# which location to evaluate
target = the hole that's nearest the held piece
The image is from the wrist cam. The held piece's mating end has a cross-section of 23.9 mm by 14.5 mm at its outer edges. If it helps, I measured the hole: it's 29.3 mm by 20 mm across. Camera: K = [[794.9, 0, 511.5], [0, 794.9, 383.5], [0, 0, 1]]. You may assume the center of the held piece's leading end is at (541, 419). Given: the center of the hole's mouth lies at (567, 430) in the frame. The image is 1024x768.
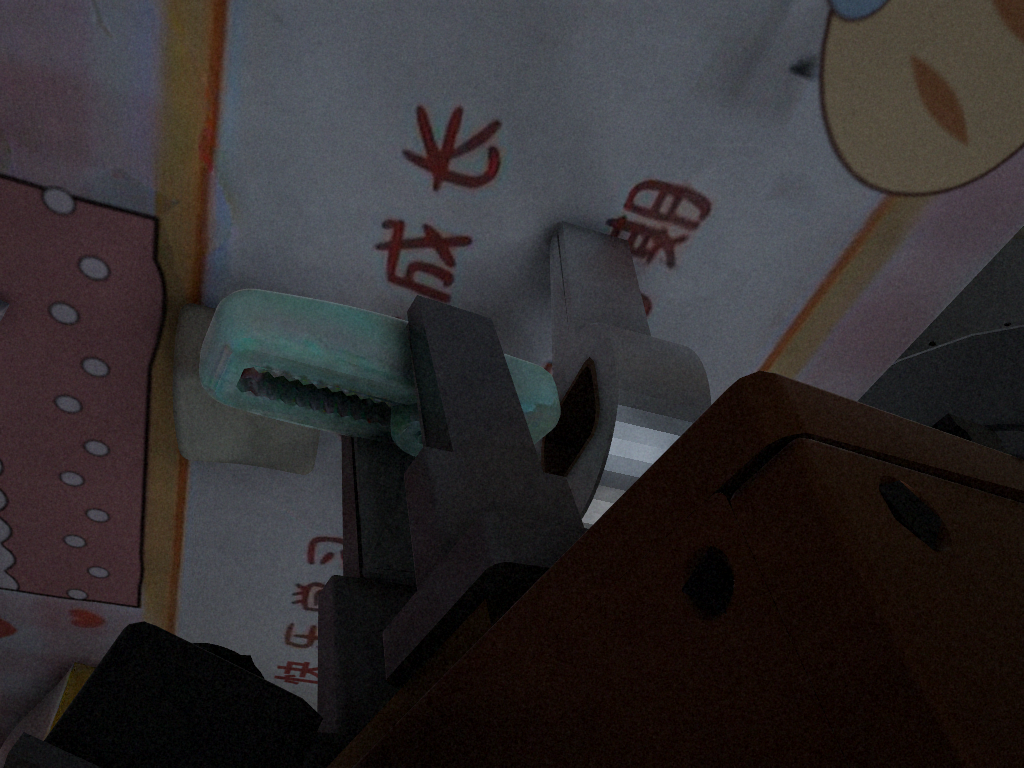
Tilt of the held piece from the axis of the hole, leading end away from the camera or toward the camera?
away
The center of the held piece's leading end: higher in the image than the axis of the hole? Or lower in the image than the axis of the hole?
higher
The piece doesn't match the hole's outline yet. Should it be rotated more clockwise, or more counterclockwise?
It should be rotated more counterclockwise.
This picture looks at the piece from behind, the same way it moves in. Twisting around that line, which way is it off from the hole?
Clockwise.
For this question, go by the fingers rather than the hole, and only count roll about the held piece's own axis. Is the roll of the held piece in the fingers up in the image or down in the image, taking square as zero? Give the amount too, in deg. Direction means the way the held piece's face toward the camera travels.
down, 11.3°
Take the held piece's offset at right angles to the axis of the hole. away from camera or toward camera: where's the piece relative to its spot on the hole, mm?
toward camera, 7.6 mm
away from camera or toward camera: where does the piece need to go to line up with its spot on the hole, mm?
away from camera, 7.6 mm
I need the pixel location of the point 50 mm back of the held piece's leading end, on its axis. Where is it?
(316, 365)
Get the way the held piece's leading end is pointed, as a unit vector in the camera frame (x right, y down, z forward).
[0.86, 0.22, 0.46]
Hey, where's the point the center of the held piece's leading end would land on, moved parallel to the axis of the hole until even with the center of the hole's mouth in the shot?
(579, 428)
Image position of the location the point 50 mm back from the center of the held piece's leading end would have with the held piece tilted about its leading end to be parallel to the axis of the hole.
(309, 365)
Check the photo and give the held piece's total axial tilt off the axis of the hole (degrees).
13.1°
